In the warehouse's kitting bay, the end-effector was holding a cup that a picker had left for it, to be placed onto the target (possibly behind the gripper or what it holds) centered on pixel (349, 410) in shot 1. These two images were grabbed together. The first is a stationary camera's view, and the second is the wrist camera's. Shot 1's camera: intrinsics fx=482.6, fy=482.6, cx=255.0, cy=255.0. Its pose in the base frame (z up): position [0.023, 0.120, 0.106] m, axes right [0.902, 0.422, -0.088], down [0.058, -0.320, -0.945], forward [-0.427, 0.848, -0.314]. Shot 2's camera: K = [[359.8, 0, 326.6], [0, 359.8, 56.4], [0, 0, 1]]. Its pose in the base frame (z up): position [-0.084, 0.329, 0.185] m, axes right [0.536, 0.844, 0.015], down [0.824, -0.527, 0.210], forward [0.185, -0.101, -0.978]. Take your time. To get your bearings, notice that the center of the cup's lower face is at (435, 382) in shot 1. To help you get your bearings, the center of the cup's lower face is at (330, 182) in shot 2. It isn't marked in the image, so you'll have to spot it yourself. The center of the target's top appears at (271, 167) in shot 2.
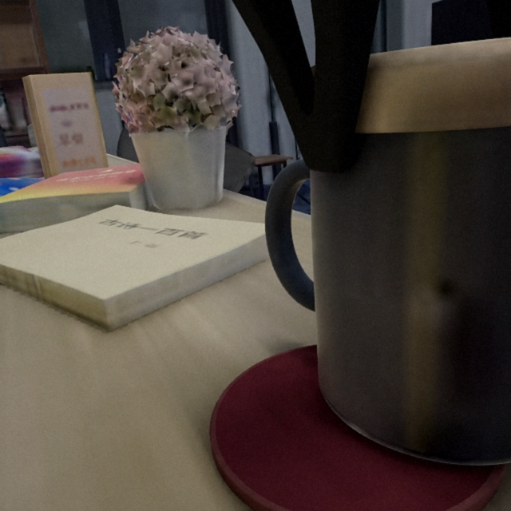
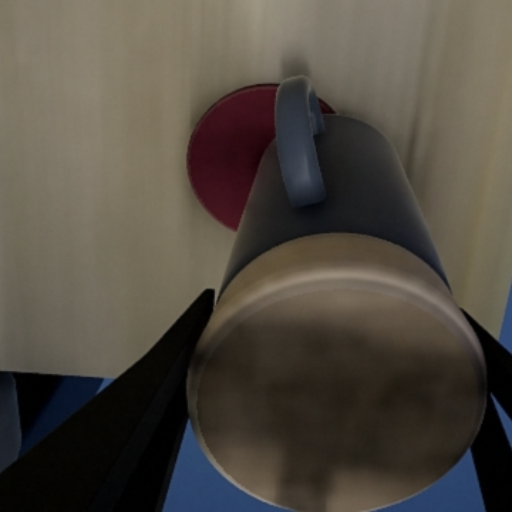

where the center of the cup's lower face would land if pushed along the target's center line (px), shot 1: (434, 386)

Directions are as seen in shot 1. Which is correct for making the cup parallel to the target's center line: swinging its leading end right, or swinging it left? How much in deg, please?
right, 0.1°
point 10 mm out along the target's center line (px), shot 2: (269, 177)

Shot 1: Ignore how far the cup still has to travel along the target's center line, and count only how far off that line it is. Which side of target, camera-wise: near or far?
Far.

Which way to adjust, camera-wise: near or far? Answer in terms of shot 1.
Near.
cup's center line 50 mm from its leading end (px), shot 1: (440, 244)
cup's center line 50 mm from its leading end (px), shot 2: (333, 249)
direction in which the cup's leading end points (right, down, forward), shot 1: [0.09, 0.95, 0.31]
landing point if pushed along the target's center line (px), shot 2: (330, 181)
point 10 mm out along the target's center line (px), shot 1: (348, 384)

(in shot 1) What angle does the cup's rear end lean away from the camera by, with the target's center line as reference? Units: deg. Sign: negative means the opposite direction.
0.0
